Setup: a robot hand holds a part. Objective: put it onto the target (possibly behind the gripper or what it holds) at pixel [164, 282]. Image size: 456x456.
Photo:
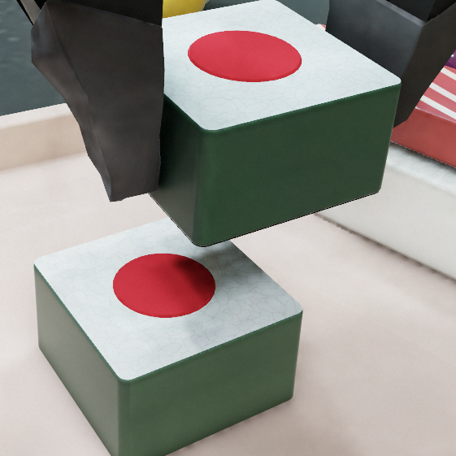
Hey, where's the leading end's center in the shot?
x=234, y=164
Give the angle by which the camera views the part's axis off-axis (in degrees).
57
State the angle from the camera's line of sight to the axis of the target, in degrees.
52
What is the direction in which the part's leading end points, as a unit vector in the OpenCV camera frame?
[-0.04, 0.86, 0.51]
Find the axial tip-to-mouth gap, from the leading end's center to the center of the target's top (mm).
21.9
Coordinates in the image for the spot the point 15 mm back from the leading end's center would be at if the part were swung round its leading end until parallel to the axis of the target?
x=239, y=86
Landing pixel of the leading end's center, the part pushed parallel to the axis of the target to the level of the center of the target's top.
x=227, y=265
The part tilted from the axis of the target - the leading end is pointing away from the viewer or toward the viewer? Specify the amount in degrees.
2° away
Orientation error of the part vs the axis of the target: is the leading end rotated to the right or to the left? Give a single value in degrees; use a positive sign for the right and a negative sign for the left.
-1
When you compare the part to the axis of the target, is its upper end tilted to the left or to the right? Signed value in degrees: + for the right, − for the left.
1
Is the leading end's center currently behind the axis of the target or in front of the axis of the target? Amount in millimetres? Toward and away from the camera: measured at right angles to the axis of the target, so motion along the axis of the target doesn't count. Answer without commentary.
6.1 mm behind
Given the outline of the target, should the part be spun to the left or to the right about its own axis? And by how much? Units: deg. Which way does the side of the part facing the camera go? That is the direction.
2° right
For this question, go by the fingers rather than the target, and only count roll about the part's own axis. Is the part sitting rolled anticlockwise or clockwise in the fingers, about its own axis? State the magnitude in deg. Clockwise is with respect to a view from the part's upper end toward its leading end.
2° anticlockwise
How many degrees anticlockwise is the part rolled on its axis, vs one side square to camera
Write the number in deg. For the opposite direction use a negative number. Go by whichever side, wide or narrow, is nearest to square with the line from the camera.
35
